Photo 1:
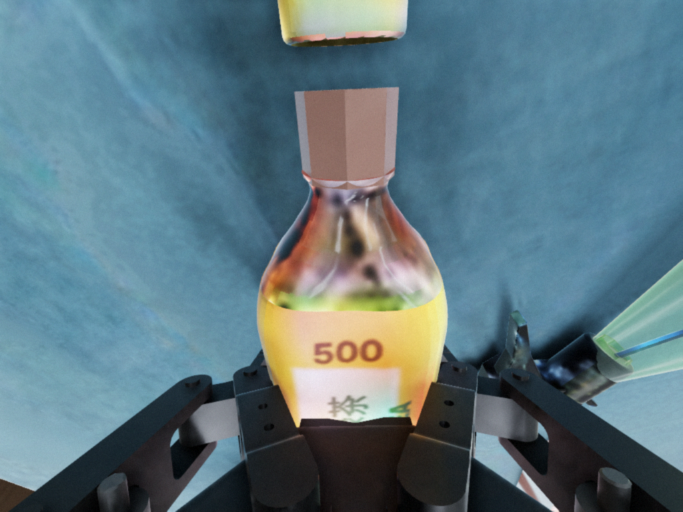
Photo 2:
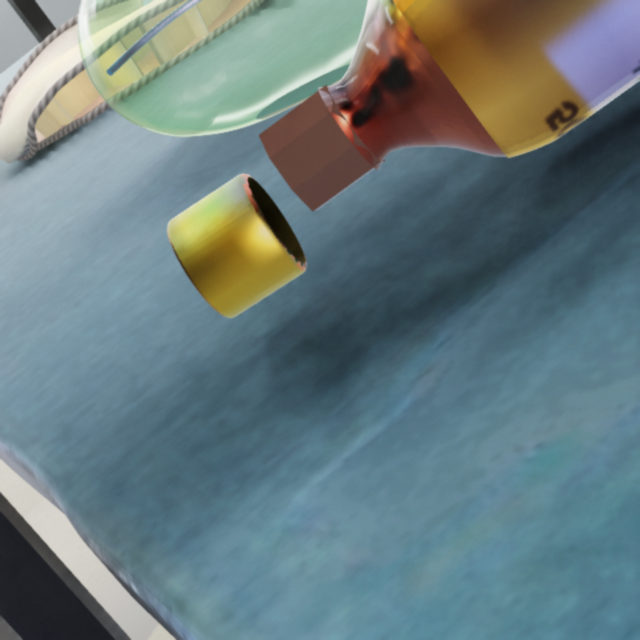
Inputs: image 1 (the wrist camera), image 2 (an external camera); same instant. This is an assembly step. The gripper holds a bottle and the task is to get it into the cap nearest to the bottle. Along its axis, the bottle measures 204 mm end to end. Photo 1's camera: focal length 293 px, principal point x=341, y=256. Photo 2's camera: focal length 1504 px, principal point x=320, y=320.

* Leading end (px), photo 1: x=346, y=89
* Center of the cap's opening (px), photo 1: x=344, y=42
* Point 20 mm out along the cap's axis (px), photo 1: x=346, y=121
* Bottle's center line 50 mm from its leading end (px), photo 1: x=350, y=253
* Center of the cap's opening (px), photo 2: x=276, y=220
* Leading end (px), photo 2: x=289, y=172
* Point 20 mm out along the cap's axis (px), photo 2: x=336, y=181
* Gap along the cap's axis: 10.7 mm
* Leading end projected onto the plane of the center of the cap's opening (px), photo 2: x=257, y=193
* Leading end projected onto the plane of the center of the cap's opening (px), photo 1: x=344, y=39
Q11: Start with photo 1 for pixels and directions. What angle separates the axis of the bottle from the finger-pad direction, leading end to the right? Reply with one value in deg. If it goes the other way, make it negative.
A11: 0
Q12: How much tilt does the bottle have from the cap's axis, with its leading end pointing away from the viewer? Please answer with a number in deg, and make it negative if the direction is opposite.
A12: 3
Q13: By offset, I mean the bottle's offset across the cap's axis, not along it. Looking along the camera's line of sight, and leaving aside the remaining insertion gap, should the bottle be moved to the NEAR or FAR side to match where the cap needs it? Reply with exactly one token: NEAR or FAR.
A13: FAR
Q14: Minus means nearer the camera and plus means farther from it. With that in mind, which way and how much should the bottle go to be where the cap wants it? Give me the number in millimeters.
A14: +9.6 mm
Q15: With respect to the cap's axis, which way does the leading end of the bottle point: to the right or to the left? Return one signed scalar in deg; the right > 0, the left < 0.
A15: 1
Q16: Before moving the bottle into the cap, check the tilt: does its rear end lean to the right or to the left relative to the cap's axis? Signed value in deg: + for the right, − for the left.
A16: -1
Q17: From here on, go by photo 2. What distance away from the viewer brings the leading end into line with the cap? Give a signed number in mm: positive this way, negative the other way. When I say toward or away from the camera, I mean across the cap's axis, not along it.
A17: 2.8
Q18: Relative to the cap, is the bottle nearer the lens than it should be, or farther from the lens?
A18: Nearer
